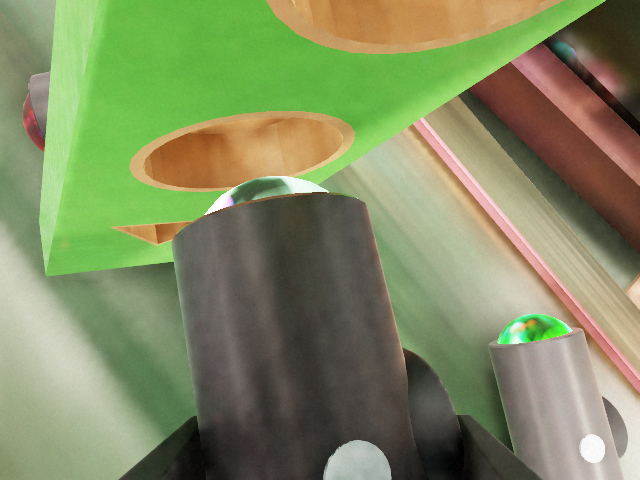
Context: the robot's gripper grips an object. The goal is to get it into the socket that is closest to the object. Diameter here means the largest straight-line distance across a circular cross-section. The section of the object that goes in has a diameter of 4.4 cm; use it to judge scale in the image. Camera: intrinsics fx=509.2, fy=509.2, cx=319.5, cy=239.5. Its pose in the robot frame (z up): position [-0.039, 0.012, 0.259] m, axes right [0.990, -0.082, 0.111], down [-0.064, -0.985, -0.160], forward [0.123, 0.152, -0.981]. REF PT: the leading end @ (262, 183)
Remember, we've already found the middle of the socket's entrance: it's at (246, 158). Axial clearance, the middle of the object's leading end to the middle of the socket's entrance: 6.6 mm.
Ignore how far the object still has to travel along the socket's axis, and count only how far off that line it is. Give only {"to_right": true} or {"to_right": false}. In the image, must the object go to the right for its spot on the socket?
{"to_right": false}

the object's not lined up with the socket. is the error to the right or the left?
to the right

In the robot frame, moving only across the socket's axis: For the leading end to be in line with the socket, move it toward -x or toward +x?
-x

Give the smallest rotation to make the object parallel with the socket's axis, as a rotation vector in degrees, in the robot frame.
[5, 1, 0]

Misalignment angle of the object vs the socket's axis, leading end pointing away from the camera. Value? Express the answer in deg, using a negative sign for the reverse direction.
5

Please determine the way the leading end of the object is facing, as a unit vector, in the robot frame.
[-0.12, 0.99, -0.09]
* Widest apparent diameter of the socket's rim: 201 px
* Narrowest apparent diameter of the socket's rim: 65 px
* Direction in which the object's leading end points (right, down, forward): [-0.21, -0.95, 0.22]
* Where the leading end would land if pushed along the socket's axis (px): (257, 156)
